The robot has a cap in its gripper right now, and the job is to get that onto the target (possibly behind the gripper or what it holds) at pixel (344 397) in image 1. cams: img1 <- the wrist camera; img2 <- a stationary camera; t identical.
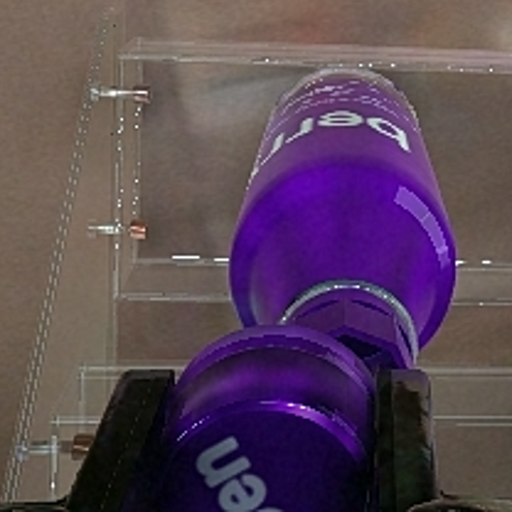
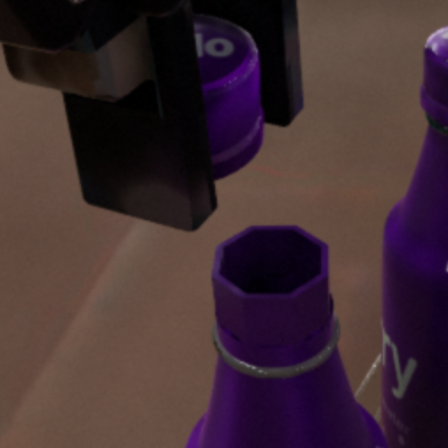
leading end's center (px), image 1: [276, 425]
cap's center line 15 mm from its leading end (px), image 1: [265, 492]
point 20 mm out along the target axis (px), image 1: [345, 458]
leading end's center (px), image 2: [180, 135]
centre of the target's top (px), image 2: [271, 260]
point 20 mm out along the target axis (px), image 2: [264, 175]
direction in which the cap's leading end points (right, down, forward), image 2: [0.04, 0.79, 0.61]
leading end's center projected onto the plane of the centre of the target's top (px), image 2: [198, 274]
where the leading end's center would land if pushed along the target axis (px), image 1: [286, 332]
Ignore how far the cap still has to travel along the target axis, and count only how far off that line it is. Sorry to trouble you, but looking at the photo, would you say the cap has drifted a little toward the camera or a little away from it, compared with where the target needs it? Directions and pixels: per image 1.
toward
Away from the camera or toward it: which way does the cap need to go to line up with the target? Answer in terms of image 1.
away
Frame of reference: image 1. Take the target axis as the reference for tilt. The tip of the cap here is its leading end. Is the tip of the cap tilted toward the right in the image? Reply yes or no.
yes
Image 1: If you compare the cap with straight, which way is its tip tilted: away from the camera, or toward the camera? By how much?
Toward the camera, 5 degrees
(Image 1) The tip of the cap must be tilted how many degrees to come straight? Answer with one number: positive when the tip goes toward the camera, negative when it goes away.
-5°
